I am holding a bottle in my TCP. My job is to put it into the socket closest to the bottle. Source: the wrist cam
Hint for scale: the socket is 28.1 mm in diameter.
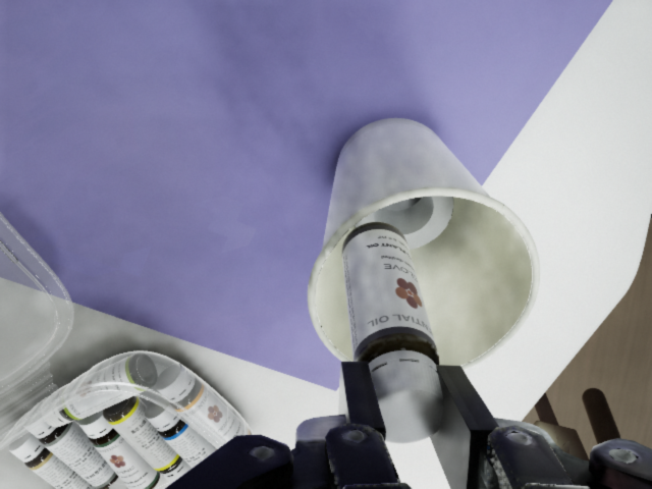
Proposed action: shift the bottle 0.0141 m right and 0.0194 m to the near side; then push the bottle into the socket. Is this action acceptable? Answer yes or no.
No. That move goes the wrong way. Shift the bottle 0.0141 m right and 0.0194 m to the far side. Then push it straight in.
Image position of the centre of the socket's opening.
x=402, y=208
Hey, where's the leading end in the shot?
x=374, y=247
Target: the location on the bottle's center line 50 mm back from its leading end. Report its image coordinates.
x=392, y=344
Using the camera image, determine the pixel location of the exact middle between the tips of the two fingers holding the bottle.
x=398, y=396
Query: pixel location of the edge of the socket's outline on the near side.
x=398, y=181
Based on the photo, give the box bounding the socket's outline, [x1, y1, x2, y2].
[372, 181, 433, 234]
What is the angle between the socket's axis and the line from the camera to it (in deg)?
31 deg
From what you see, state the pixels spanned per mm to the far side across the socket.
1.9
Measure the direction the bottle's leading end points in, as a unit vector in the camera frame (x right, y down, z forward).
[-0.04, -0.56, 0.83]
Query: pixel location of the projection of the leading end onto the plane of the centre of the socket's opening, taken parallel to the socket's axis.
x=364, y=177
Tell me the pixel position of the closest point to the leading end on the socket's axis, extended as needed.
x=419, y=282
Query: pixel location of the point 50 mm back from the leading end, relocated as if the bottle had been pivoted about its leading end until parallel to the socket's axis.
x=386, y=341
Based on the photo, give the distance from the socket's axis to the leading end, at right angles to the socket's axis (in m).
0.0239 m
